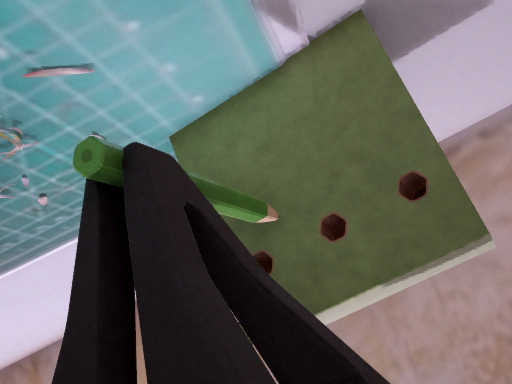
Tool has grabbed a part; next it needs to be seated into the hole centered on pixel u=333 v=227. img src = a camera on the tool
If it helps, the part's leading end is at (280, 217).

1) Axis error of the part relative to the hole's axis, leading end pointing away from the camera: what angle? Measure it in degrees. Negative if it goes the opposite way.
0.6

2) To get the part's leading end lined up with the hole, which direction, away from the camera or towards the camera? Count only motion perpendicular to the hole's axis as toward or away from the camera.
towards
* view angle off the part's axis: 23.2°
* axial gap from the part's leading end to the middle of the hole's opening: 7 mm
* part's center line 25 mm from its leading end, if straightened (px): (248, 207)
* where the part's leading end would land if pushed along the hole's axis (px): (287, 220)
